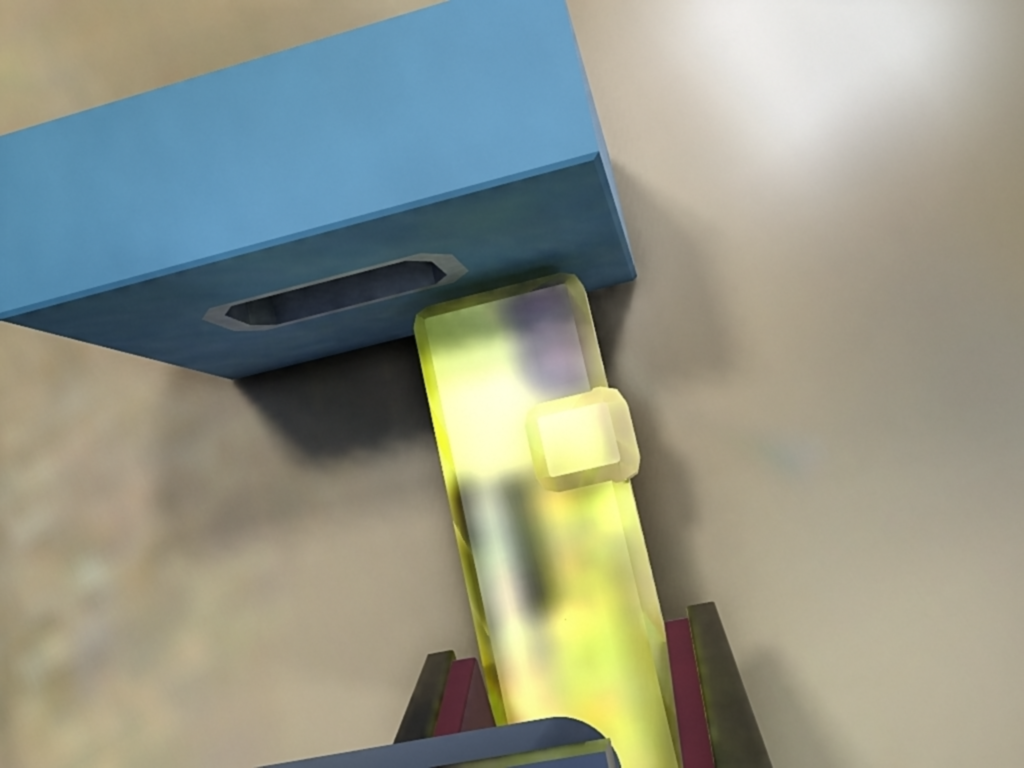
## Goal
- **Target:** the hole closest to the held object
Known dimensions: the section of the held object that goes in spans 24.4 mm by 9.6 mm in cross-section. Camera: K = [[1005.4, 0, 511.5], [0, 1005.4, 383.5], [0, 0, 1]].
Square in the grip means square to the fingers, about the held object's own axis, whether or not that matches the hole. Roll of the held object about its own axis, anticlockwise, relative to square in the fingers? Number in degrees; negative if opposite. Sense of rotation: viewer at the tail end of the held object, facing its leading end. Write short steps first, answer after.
Across its leading end, its midline runs from (417, 313) to (577, 273)
Square in the fingers, that would run from (417, 313) to (577, 272)
So it's rolled about 1° clockwise
Final answer: -1
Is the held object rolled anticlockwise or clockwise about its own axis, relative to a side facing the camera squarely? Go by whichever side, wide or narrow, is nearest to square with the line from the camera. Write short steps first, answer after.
Across its leading end, its midline runs from (417, 313) to (577, 273)
Square to the camera, that would run from (415, 311) to (578, 275)
So it's rolled about 7° anticlockwise
Final answer: anticlockwise
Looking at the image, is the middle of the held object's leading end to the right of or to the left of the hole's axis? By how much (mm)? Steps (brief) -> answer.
Leading end at (496, 293), hole at (337, 294)
Gap along the axis ≈ 2.3 mm
Pushed straight in, it lands at (493, 278)
Its miss has a component of 156.6 px to the right
Scale that way ≈ 7.29 px/mm
Offset = 156.6 / 7.29 = 21.5 mm
Final answer: 21.5 mm right
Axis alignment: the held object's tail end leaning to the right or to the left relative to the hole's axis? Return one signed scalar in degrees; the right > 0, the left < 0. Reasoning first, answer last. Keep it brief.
Leading end at (496, 293)
50 mm back along its center line: (575, 650)
If it were straight, that would be at (571, 650)
The difference has a component of 3.2 px to the right
At about 7.47 px/mm, that's 3.2 / 7.47 = 0.4 mm
Its tail end leans asin(0.4 / 50) = 0° that way
Final answer: 0
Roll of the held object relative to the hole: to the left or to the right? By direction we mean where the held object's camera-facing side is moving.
right
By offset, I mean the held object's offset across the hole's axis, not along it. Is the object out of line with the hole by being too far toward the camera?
No
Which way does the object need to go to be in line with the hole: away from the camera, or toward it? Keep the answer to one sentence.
It needs to go toward the camera.
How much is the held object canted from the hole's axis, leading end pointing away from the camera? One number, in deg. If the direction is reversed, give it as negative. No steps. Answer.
1
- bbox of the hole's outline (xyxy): [224, 261, 447, 324]
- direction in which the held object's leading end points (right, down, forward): [-0.21, -0.96, 0.16]
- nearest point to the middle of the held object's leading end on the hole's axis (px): (340, 311)
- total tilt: 1°
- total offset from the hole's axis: 22.5 mm
